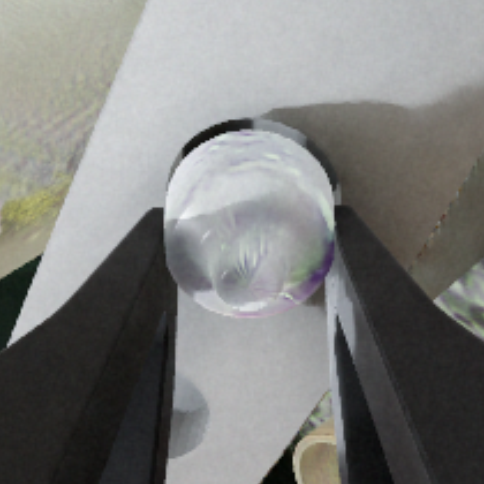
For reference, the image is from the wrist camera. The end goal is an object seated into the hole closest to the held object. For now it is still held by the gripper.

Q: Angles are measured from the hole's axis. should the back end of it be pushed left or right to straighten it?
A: left
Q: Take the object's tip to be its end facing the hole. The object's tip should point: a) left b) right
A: b
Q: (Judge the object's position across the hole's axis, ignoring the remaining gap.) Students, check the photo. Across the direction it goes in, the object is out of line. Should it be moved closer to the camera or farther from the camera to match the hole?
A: Farther
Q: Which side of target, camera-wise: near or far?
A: Near.
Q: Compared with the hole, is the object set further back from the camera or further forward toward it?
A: Further forward
